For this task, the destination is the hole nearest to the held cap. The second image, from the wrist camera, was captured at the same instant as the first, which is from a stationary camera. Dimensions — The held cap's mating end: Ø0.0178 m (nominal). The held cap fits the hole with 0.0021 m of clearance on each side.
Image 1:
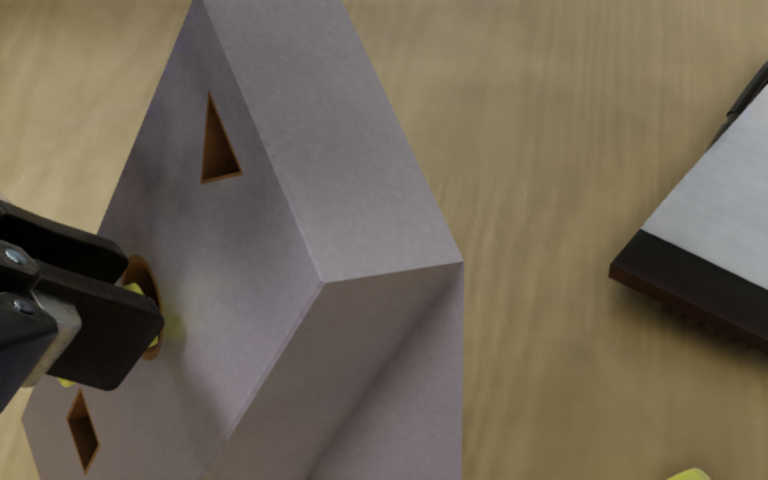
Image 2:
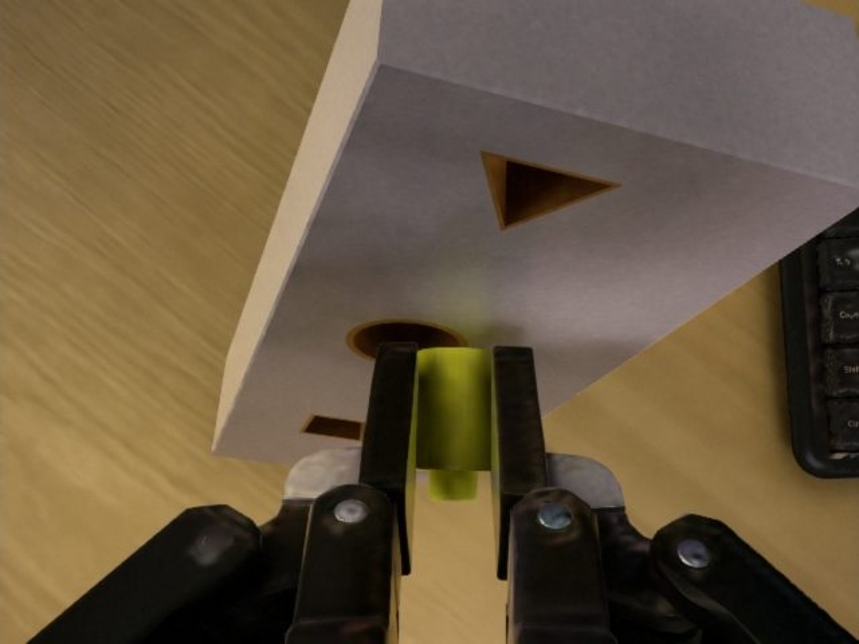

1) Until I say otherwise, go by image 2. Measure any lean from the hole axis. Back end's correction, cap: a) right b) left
b

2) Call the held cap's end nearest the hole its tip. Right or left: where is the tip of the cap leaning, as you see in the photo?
left

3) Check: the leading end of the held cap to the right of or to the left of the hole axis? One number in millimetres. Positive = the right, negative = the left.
10

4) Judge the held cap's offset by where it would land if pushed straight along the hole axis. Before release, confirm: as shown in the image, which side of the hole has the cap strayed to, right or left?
Right

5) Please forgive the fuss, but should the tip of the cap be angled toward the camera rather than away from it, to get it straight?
No

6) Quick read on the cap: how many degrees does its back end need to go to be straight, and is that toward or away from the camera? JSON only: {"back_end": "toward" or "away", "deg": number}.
{"back_end": "toward", "deg": 14}

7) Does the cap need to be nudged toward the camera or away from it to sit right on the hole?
Away from it

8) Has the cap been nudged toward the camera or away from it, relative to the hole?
Toward it
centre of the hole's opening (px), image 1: (141, 307)
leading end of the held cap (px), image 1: (144, 313)
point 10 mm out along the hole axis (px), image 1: (101, 314)
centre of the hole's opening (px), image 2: (407, 344)
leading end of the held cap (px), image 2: (456, 352)
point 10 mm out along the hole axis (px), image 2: (403, 391)
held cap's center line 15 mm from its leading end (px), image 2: (454, 431)
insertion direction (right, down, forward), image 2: [0.05, -0.91, 0.41]
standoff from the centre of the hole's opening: 4 mm
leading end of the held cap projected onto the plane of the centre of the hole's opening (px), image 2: (457, 332)
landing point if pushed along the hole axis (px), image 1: (162, 310)
